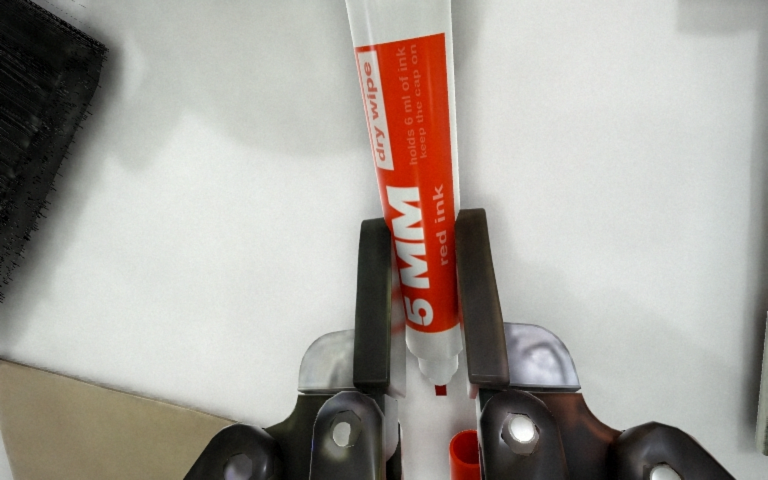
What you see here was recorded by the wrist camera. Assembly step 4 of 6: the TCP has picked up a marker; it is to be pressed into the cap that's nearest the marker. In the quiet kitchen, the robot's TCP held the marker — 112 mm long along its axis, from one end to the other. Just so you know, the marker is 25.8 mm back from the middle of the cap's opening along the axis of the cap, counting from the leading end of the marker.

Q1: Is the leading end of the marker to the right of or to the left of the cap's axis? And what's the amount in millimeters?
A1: left, 7 mm

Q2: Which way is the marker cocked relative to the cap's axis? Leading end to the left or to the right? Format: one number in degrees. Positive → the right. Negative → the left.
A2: -2

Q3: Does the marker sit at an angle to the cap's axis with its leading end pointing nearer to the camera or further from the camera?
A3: further

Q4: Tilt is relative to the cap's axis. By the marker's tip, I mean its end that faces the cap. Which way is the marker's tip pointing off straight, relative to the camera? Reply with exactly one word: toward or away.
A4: away

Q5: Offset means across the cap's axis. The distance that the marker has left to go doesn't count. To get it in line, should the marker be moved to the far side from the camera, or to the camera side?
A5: To the far side from the camera, 2 mm.

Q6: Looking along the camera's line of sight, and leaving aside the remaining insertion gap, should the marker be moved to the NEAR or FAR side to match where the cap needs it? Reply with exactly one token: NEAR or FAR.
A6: FAR

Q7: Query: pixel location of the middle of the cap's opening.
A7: (471,447)

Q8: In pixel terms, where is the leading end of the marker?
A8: (441,391)

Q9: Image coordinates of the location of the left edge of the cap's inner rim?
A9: (453,448)

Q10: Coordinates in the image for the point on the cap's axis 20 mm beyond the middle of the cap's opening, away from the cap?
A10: (465,399)

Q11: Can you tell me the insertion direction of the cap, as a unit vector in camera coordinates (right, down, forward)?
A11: [0.17, 0.93, 0.32]

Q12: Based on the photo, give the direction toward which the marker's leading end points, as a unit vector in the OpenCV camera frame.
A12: [0.15, 0.86, 0.48]

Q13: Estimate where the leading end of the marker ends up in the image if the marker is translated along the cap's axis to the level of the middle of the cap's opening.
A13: (451,455)

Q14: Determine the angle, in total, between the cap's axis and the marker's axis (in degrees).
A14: 10 degrees
